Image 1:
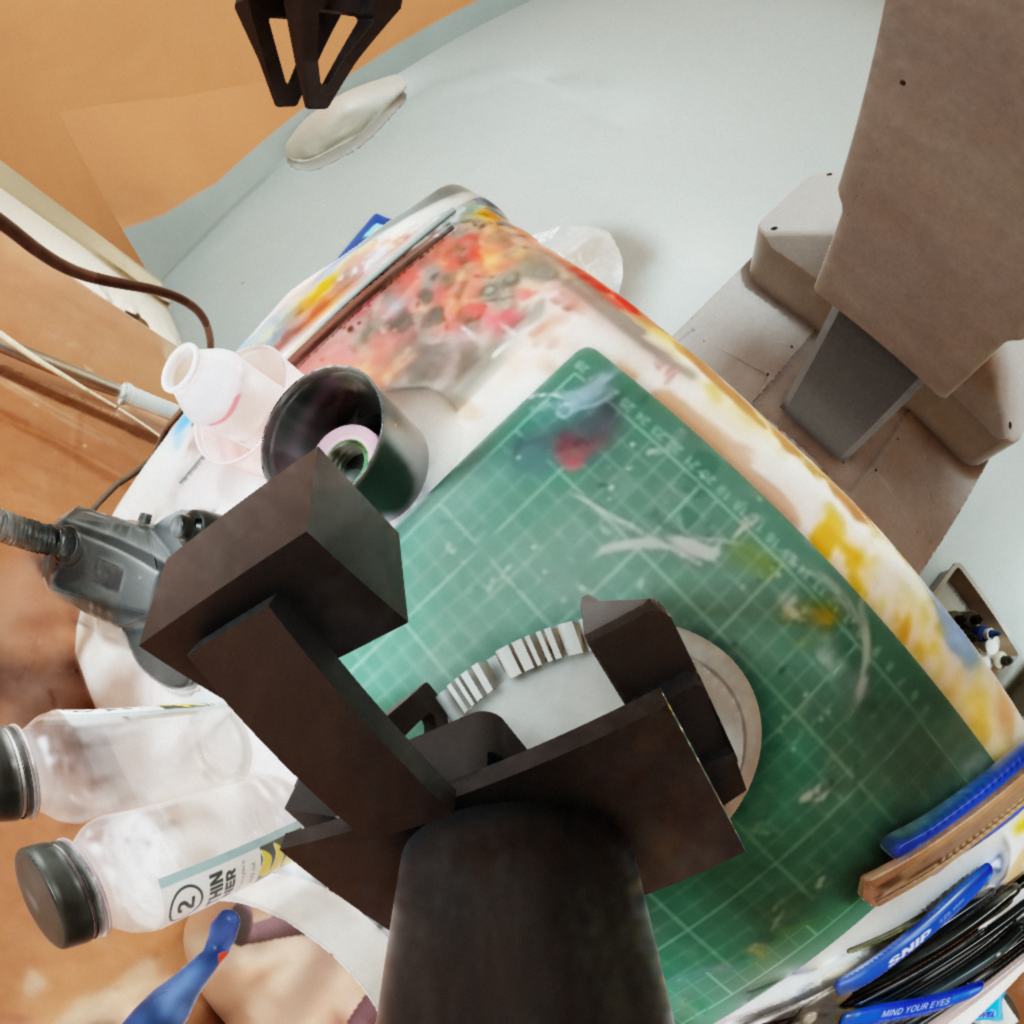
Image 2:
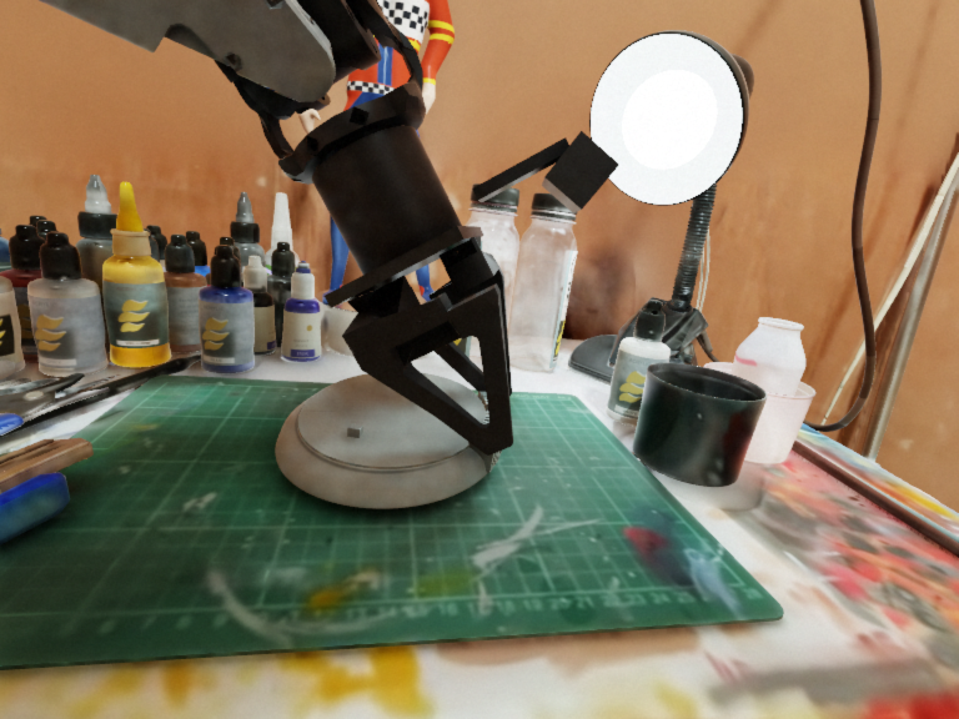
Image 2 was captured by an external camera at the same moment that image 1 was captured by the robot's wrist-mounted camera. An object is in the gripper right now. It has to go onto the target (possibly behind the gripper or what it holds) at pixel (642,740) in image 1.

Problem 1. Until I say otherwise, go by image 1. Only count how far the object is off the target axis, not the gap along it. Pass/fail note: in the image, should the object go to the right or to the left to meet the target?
To the right
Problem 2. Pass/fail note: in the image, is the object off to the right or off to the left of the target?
Off to the left
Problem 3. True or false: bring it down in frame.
False
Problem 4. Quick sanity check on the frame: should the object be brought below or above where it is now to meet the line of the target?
Above
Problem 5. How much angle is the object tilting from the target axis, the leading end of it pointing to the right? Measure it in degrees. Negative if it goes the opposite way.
1
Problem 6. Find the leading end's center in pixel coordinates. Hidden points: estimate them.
x=583, y=770
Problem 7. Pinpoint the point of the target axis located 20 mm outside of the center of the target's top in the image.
x=642, y=751
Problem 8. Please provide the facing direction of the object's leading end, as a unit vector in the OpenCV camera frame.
[0.26, 0.21, 0.94]
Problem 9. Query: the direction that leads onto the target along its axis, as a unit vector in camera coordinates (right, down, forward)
[0.25, 0.21, 0.95]
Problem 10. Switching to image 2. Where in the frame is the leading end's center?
x=397, y=430
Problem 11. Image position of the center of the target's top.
x=383, y=460
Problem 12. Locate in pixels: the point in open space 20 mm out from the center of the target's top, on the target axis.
x=385, y=424
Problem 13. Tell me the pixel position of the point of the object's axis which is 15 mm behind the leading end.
x=399, y=406
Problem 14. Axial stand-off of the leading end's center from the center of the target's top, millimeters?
4 mm
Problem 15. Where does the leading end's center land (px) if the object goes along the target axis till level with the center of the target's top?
x=396, y=437
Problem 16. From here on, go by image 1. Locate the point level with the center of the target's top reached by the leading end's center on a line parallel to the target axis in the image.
x=584, y=767
